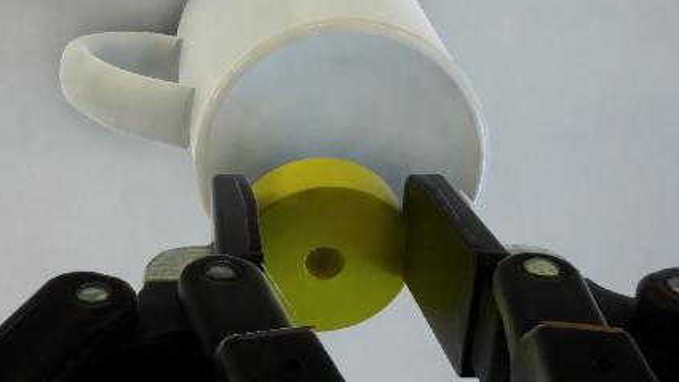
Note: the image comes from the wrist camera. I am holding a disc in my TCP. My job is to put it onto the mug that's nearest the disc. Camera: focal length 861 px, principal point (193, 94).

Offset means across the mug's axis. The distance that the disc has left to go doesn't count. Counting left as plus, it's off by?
9.6 mm
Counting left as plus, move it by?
-9.6 mm
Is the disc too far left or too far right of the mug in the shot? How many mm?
Left, 9.6 mm
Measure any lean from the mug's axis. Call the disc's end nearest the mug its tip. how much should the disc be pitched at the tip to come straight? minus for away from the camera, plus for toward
-11°
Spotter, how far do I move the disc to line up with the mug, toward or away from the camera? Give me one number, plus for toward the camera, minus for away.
+8.9 mm
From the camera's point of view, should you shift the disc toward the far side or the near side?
The near side
